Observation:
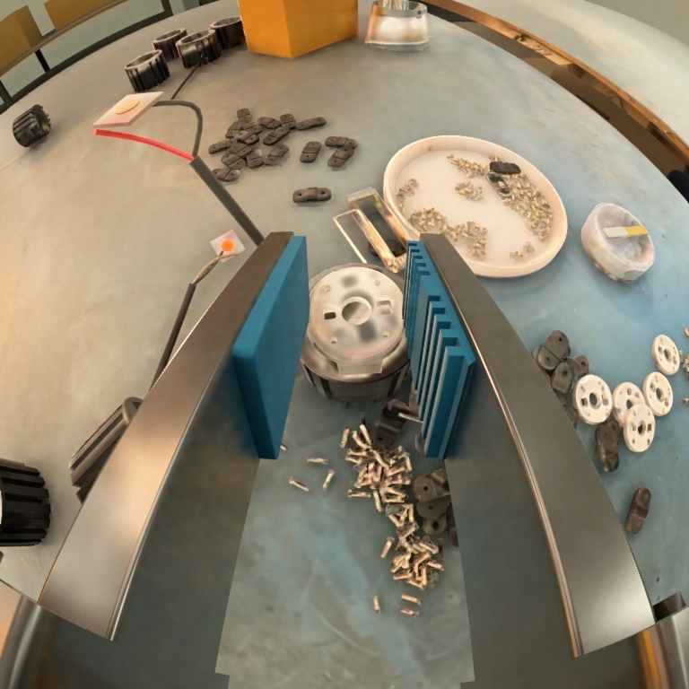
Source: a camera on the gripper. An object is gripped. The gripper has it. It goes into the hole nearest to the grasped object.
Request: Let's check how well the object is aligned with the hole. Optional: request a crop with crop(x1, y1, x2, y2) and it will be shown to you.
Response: crop(180, 210, 500, 530)
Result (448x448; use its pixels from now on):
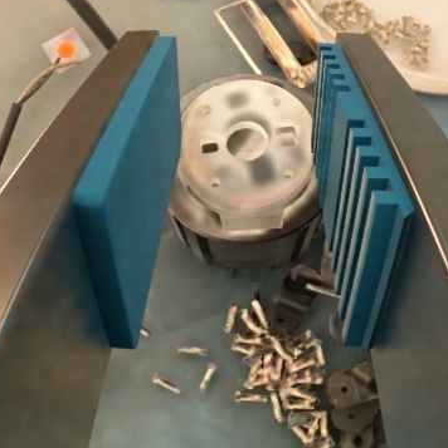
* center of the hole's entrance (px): (246, 150)
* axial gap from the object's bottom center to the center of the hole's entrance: 36 mm
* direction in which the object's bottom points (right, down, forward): [0.03, 0.32, 0.95]
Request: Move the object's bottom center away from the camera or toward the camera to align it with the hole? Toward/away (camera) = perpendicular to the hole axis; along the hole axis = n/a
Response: away
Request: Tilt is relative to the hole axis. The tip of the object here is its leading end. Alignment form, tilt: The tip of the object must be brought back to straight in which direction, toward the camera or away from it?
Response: The tip must be brought back 4° toward the camera.
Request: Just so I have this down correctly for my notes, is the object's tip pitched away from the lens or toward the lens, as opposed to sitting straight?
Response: Away
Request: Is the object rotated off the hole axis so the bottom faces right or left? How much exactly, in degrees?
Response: 0 degrees
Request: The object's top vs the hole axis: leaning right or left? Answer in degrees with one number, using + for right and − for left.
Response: 0
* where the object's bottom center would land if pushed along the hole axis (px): (247, 212)
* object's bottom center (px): (246, 146)
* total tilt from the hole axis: 4 degrees
